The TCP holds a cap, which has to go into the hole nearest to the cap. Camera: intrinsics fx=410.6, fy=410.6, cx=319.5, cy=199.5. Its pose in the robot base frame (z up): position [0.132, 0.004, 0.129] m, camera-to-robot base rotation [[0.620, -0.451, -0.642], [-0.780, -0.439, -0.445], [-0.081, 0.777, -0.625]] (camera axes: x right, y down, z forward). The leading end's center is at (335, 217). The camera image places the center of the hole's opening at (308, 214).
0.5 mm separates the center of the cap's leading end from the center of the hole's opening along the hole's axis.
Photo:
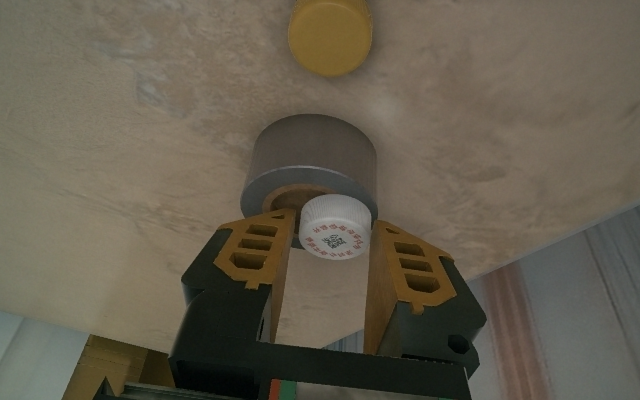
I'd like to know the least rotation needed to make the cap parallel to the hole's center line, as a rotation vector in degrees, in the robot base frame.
[1, -1, 0]
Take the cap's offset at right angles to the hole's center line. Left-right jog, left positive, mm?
12 mm
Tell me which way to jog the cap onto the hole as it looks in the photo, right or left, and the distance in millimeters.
Left, 12 millimeters
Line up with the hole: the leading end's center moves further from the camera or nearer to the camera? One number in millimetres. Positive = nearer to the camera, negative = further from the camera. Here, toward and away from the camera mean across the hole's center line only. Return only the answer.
-1
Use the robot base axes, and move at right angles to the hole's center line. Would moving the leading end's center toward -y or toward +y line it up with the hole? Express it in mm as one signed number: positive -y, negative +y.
-9
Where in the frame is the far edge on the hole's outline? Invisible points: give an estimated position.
(307, 236)
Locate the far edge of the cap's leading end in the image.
(333, 237)
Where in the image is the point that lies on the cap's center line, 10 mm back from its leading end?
(334, 235)
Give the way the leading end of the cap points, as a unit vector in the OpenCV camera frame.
[0.09, -0.76, 0.65]
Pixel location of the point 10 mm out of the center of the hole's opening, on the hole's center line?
(306, 233)
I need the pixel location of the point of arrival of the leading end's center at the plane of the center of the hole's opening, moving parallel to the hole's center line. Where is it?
(336, 216)
